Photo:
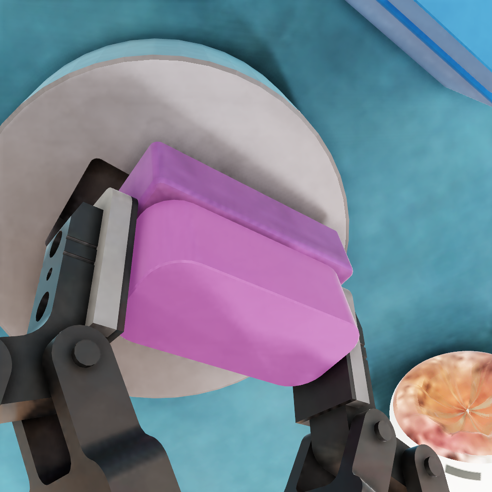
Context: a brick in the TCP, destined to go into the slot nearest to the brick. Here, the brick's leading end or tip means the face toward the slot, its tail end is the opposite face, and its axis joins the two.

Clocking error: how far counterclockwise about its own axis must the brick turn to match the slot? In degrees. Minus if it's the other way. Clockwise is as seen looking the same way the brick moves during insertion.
0

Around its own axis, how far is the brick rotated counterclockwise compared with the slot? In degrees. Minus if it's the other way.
0

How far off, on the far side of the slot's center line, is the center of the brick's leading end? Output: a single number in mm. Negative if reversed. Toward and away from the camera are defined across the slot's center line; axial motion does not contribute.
-10.3

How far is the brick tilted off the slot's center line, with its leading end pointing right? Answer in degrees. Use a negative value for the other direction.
-1

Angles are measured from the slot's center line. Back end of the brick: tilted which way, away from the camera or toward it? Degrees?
Away from the camera, 17°

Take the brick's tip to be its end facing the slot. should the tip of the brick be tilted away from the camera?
yes
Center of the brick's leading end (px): (224, 229)
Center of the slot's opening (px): (166, 252)
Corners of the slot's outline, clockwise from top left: (94, 155), (281, 258), (225, 332), (42, 245)
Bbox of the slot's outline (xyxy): [42, 155, 281, 332]
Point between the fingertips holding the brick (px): (224, 260)
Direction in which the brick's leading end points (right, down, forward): [-0.16, -0.68, 0.72]
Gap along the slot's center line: 9.7 mm
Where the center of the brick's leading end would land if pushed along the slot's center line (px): (220, 215)
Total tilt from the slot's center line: 17°
